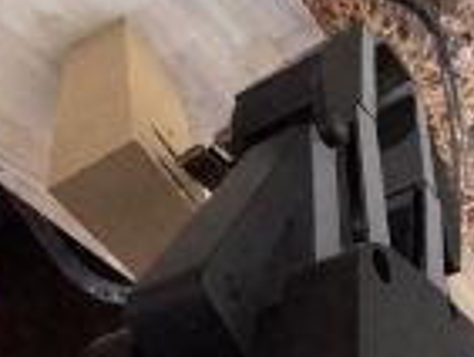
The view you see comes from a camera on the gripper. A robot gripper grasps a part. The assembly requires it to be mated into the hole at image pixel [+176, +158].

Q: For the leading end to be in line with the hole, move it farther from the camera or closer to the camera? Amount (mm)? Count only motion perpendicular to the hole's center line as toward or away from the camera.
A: Can't tell exactly from this view: somewhere between 7 mm closer and 16 mm farther. A closer look or another angle would help.
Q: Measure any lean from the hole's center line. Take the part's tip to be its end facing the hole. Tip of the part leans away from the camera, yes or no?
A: Yes
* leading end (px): (201, 182)
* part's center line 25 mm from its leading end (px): (258, 148)
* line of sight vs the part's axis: 58°
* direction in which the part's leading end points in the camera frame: [-0.82, 0.49, 0.29]
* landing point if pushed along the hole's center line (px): (192, 187)
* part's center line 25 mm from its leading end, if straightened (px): (264, 145)
